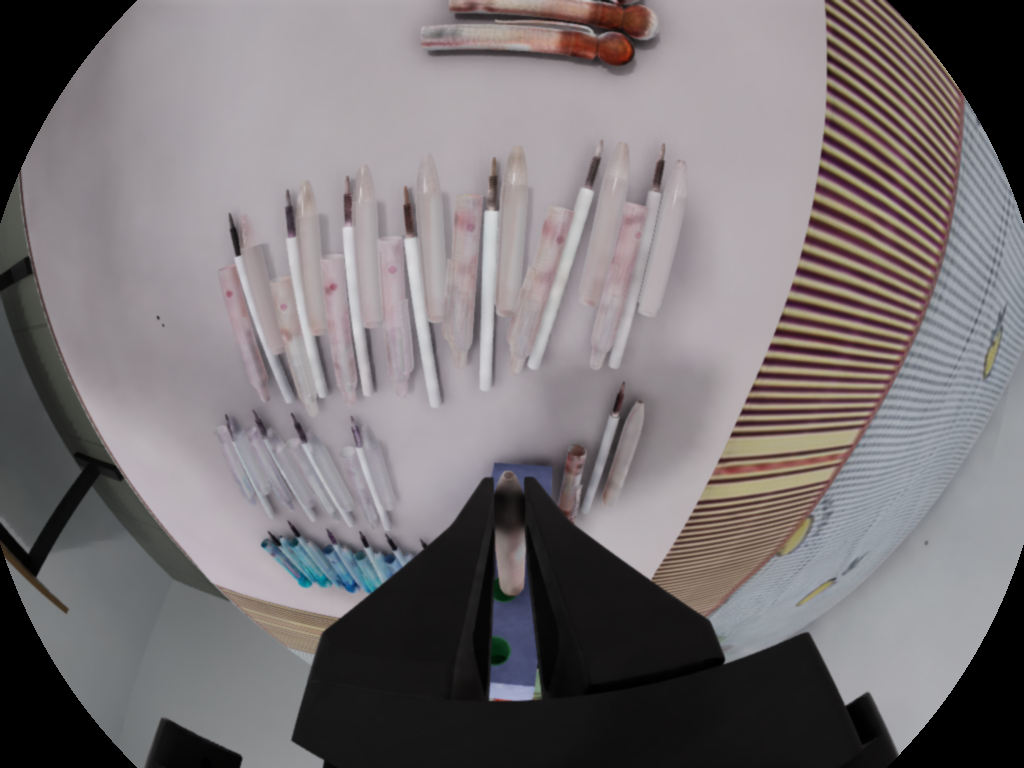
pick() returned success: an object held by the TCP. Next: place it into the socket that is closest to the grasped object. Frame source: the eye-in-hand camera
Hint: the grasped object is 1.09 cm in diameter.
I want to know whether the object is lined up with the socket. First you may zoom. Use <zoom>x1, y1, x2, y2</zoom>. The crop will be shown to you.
<zoom>460, 520, 560, 620</zoom>
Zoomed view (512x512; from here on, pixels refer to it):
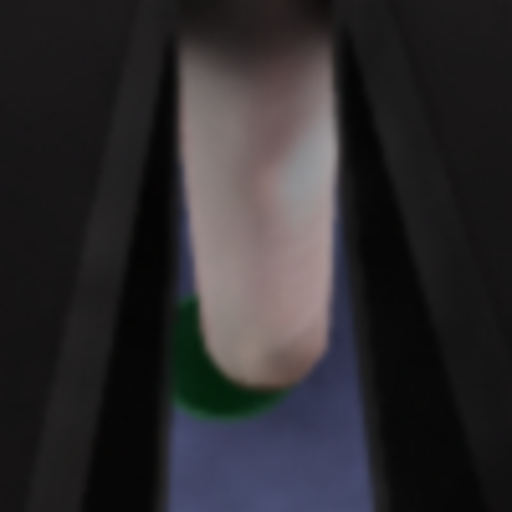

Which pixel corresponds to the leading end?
x=266, y=345

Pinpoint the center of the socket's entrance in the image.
x=226, y=353

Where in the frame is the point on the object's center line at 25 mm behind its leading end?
x=262, y=237

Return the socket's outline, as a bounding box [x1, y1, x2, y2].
[155, 293, 296, 415]

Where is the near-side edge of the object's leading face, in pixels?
x=269, y=392

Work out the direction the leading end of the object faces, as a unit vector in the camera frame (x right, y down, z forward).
[0.01, 0.79, 0.61]

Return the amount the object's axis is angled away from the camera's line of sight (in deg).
21 degrees

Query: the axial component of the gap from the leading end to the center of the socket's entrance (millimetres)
1 mm

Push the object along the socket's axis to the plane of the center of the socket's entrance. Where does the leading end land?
x=266, y=351
